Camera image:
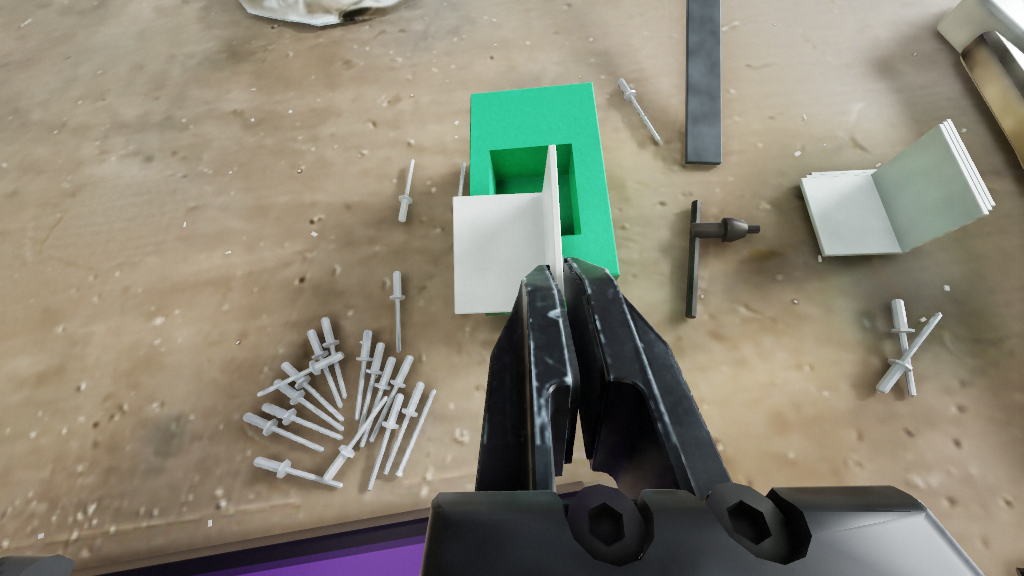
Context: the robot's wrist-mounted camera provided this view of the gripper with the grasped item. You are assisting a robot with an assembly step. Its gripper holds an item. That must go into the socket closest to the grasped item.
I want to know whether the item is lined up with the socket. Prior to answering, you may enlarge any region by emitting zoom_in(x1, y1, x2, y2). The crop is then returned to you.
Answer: zoom_in(300, 40, 700, 440)
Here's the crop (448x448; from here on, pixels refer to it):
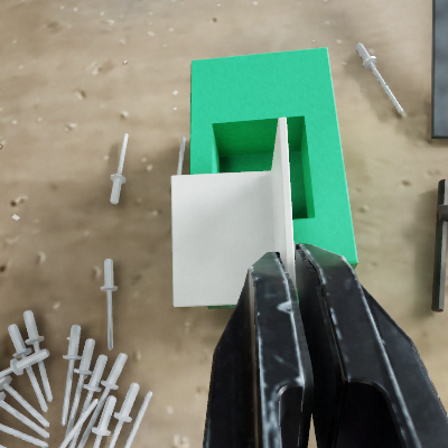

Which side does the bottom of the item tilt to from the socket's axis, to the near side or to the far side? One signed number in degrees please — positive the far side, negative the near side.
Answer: 12

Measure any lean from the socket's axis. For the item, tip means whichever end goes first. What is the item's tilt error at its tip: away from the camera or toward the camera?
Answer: The tip is off by 12° away from the camera.

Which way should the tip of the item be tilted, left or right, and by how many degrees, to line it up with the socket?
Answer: Right, 2 degrees

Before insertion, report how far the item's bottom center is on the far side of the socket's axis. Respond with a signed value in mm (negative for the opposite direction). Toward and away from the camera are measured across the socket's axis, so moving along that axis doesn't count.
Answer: -29.2

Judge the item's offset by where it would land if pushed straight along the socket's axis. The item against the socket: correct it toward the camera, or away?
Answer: away

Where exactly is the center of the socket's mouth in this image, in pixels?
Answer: (260, 167)

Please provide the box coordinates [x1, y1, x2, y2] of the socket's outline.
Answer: [211, 115, 315, 224]

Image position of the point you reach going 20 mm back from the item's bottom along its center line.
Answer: (222, 221)

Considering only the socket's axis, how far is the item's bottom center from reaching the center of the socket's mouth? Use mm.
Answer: 7.1 mm

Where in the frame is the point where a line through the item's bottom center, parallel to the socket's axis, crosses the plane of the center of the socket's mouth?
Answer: (228, 247)

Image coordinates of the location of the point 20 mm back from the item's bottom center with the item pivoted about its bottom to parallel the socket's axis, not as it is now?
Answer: (218, 206)
